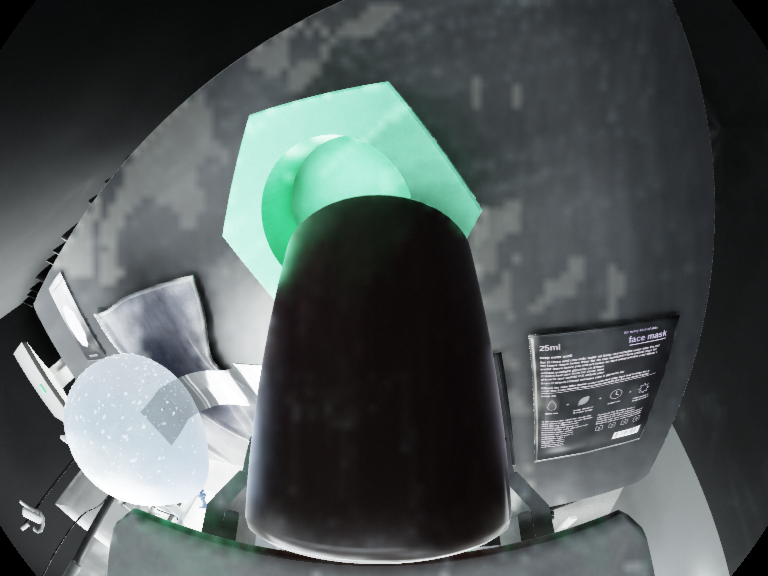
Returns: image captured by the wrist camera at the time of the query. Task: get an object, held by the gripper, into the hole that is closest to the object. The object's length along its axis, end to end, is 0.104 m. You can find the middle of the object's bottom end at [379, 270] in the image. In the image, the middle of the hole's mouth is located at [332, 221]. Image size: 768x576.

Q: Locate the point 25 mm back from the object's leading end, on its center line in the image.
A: [378, 319]

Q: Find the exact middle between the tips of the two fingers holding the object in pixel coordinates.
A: [378, 445]

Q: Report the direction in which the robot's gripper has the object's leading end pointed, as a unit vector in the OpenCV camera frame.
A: [-0.01, -0.81, 0.58]

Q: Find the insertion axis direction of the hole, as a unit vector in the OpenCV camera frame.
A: [0.18, -0.45, 0.88]

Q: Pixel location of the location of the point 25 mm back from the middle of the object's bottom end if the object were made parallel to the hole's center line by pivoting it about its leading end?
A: [365, 296]

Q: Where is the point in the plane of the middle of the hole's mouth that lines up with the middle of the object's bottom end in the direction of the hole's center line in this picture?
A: [387, 253]

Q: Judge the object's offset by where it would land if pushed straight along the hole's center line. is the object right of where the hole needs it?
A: yes

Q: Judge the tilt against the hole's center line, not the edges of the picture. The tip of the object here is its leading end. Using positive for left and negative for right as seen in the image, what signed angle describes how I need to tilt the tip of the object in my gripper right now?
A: -10°

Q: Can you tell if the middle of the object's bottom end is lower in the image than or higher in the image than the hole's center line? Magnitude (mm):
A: Lower, 15.8 mm

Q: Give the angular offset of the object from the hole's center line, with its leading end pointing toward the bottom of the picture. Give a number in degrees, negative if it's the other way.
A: -28

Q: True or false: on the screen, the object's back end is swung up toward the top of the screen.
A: False
